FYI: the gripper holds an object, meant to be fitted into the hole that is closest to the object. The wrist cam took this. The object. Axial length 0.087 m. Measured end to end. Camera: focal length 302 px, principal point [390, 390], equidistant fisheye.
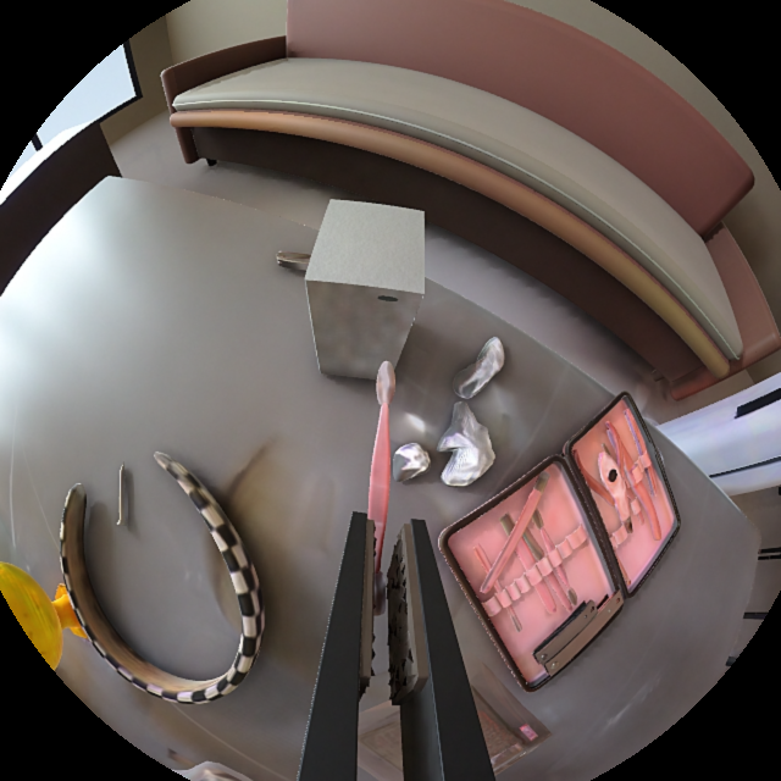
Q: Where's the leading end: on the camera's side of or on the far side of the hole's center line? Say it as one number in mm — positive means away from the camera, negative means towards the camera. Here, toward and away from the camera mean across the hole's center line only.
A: 7.0
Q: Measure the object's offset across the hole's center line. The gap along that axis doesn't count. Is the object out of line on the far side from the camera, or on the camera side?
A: On the far side from the camera, 7.0 mm.
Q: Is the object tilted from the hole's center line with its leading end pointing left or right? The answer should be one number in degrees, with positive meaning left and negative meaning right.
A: 1
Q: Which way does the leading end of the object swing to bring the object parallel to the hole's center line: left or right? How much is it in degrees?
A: Right, 1 degree
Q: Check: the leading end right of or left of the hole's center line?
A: Right
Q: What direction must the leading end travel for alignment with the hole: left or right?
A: Left
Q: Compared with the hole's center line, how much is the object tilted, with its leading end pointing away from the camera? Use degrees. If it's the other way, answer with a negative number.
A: 0
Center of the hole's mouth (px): [387, 298]
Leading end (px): [387, 362]
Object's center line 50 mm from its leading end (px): [379, 505]
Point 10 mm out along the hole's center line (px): [386, 320]
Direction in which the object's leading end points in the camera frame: [0.04, -0.93, 0.35]
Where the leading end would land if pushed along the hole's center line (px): [390, 309]
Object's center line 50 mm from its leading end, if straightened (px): [376, 505]
